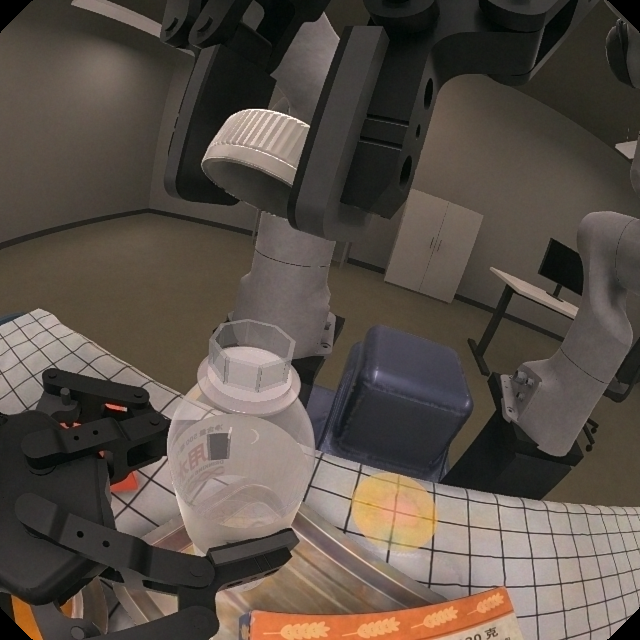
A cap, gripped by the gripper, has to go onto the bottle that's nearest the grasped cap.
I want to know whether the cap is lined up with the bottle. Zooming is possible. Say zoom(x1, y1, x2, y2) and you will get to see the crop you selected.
zoom(0, 100, 380, 480)
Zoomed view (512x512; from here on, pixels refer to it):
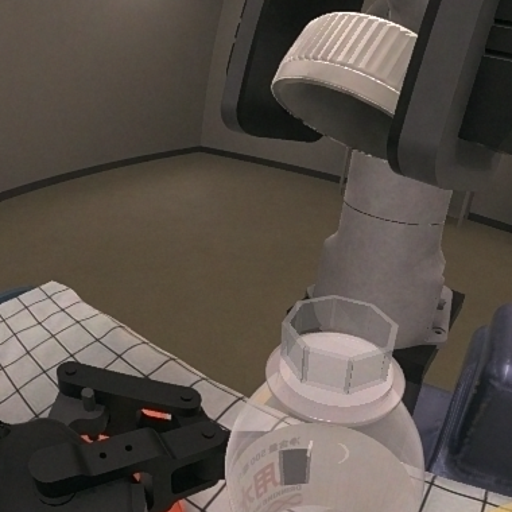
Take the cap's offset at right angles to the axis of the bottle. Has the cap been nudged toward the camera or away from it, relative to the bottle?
Toward it
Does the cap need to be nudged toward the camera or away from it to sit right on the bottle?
Away from it
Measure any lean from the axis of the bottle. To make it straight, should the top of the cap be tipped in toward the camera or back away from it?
It should be tipped 22 degrees in toward the camera.
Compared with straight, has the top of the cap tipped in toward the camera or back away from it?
It has tipped 22 degrees back away from the camera.
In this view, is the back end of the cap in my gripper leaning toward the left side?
No
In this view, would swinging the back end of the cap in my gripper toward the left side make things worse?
No
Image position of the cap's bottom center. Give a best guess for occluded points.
(352, 127)
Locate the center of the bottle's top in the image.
(341, 324)
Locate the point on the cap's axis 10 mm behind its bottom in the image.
(380, 76)
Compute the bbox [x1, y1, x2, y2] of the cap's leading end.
[270, 76, 438, 170]
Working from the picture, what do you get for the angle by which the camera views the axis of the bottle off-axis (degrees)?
57 degrees
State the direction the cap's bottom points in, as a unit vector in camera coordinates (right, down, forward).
[-0.41, 0.91, 0.02]
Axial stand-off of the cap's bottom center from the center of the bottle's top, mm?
39 mm
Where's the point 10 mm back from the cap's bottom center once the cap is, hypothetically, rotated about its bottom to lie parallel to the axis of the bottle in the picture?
(366, 65)
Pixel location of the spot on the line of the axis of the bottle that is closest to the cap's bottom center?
(376, 128)
